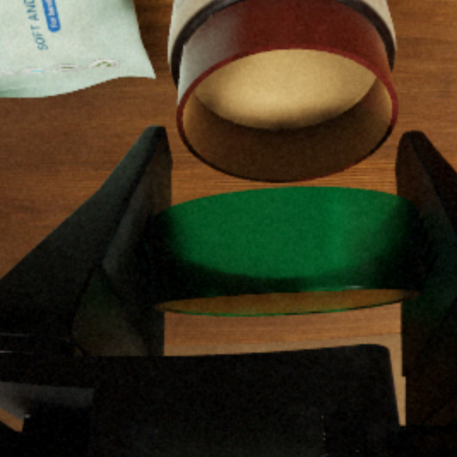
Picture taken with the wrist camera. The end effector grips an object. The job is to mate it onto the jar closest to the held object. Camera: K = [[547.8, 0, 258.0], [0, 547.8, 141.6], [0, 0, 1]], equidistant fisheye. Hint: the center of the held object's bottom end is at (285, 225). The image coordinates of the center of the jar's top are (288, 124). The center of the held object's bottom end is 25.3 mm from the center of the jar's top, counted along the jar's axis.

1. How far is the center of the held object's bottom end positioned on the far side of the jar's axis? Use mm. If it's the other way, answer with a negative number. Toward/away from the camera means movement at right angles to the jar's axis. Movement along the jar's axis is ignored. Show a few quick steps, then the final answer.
Leading end at (285, 225), jar at (288, 124)
Gap along the axis ≈ 25.3 mm
Pushed straight on, it lands at (279, 144)
Its miss has a component of 18.7 px to the far side
Scale that way ≈ 2.19 px/mm
Offset = 18.7 / 2.19 = 8.5 mm
So: +8.5

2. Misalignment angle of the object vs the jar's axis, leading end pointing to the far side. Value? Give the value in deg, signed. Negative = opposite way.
-14

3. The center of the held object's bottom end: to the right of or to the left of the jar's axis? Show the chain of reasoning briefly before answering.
Leading end at (285, 225), jar at (288, 124)
Gap along the axis ≈ 25.3 mm
Pushed straight on, it lands at (279, 144)
Its miss has a component of 10.3 px left
Scale that way ≈ 3.69 px/mm
Offset = 10.3 / 3.69 = 2.8 mm
So: Left

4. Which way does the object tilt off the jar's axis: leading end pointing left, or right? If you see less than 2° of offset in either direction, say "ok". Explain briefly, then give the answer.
Leading end at (285, 225)
20 mm back along its center line: (288, 304)
If it were straight, that would be at (289, 300)
The difference has a component of 1.6 px left
At about 4.17 px/mm, that's 1.6 / 4.17 = 0.4 mm
Its back end leans asin(0.4 / 20) = 1° that way, so its leading end points right
So: ok

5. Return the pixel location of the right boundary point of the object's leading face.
(415, 217)

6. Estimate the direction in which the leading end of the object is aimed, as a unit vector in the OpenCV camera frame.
[-0.03, -0.93, 0.38]
